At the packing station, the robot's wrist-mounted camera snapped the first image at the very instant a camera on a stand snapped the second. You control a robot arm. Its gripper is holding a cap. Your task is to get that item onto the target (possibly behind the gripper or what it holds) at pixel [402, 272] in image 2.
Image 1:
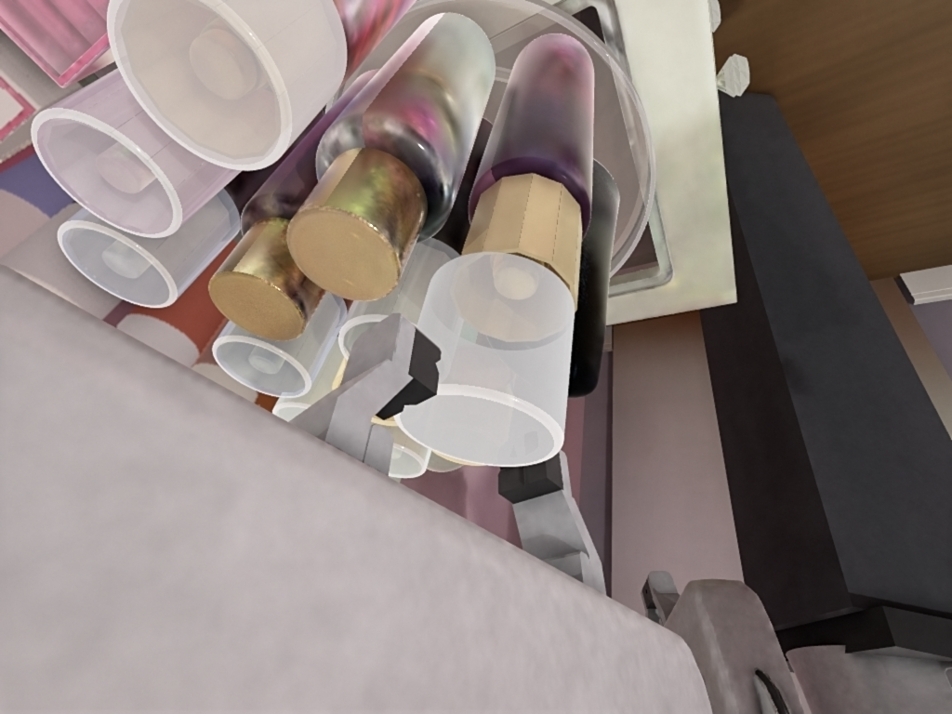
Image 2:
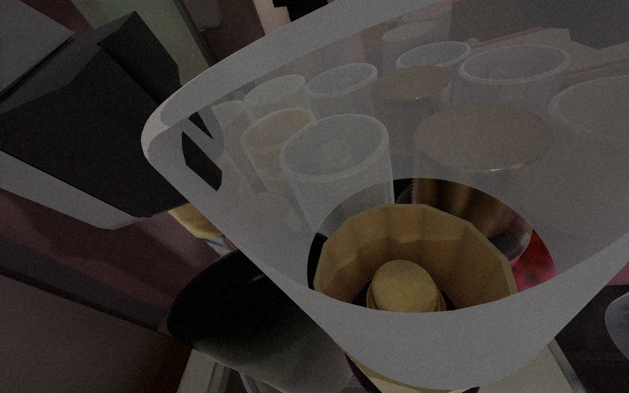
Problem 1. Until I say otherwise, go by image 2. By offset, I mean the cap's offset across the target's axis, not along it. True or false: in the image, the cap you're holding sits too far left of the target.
False

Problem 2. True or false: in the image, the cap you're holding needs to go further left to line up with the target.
True

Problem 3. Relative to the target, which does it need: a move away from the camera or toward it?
toward

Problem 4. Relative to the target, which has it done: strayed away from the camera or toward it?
away

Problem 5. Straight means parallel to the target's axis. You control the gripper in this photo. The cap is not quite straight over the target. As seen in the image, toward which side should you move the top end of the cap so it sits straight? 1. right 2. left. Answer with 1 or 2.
1
